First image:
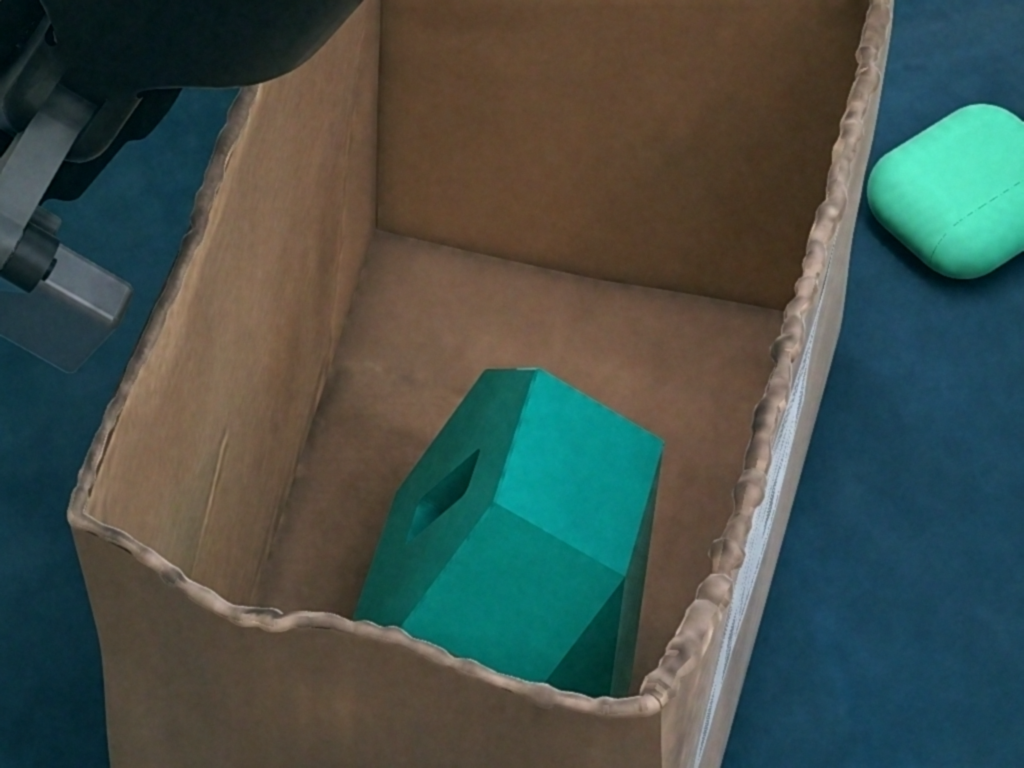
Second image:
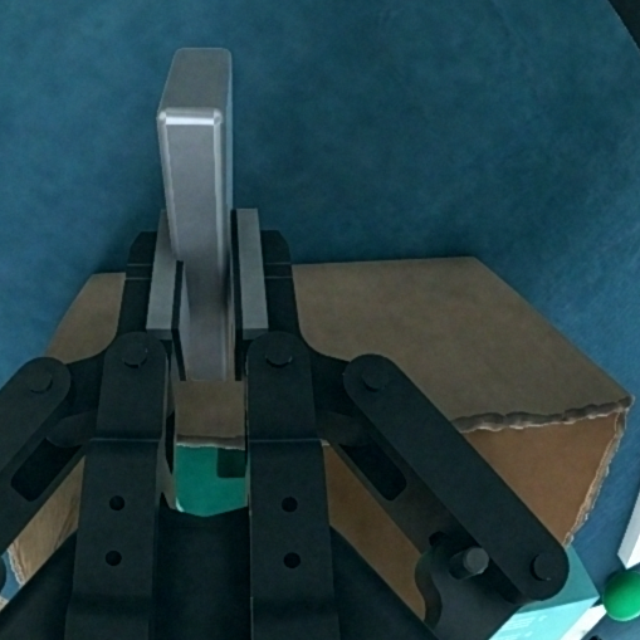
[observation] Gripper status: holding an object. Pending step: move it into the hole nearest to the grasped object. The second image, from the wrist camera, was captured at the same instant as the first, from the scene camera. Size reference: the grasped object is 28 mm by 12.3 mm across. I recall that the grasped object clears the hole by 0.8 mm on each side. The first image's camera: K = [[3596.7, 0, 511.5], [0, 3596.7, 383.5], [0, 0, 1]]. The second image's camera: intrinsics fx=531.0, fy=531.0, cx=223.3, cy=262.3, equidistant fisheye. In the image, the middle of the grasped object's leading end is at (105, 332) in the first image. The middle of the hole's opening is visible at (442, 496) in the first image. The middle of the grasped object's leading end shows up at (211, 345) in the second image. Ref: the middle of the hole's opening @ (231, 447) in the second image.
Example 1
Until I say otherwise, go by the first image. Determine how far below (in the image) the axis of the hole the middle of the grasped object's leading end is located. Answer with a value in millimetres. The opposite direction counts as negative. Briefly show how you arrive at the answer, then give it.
Leading end at (105, 332), hole at (442, 496)
Gap along the axis ≈ 86.4 mm
Pushed straight in, it lands at (432, 518)
Its miss has a component of 23.6 px down in the image
Scale that way ≈ 4.39 px/mm
Offset = 23.6 / 4.39 = 5.4 mm
So: 5.4

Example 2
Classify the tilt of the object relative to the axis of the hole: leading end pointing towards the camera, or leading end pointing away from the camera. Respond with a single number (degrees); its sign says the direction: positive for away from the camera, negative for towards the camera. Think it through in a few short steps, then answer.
Leading end at (105, 332)
10 mm back along its center line: (65, 310)
If it were straight, that would be at (65, 310)
The difference has a component of 0.1 px away from the camera
At about 0.7 px/mm, that's 0.1 / 0.7 = 0.1 mm
Its rear end leans asin(0.1 / 10) = 1° that way, so its leading end points towards the camera
So: -1

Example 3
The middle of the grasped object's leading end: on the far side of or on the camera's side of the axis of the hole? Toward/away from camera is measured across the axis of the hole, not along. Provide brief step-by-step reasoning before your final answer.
The first image: leading end at (105, 332), hole at (442, 496)
The second image: leading end at (211, 345), hole at (231, 447)
Let g be the gap along the axis, d the offset away from the first image's camera, and s the offset downward in the first image
s ≈ 5.4 mm
In the first image it looks 82.8 mm out along the axis: 0.96 g + 0.27 d = 82.8
In the second image it looks 32.7 mm out along the axis: 0.36 g + 0.74 d + 0.57 s = 32.7
Solving: g = 86.9 mm, d = -2.2 mm
So: Camera's side

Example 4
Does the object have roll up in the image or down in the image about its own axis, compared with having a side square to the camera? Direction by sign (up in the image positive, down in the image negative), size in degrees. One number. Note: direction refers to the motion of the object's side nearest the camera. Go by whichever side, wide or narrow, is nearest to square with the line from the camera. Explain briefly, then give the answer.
Across its leading end, its midline runs from (95, 353) to (114, 311)
Square to the camera, that would run from (91, 356) to (118, 309)
So it's rolled about 33° up in the image
So: 33

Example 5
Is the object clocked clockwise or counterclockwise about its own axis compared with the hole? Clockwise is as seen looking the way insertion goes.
Clockwise

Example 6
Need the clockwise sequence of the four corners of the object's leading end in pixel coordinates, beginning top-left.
(138, 285), (119, 328), (71, 378), (90, 337)

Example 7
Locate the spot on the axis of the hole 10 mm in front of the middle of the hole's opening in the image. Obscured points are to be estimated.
(405, 475)

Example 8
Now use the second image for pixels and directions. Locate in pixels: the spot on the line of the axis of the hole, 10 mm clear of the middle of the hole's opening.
(231, 439)

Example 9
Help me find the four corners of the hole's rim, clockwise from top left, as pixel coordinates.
(216, 418), (246, 418), (247, 477), (216, 478)

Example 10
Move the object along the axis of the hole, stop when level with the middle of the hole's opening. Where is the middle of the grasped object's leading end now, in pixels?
(219, 444)
